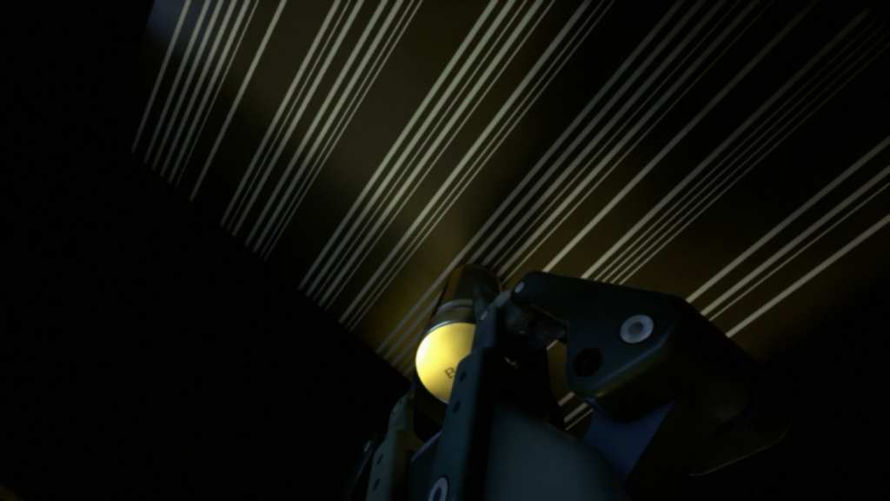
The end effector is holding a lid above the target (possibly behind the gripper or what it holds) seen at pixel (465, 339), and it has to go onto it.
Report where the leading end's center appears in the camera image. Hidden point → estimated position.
x=463, y=348

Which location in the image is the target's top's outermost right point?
x=506, y=347

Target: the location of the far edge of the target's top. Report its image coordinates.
x=460, y=374

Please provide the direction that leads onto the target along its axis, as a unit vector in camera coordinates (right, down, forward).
[0.16, -0.21, 0.96]

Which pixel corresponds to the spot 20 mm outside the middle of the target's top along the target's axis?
x=462, y=363

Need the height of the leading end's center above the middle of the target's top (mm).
8.6 mm

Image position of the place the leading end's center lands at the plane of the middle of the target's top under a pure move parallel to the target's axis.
x=464, y=339
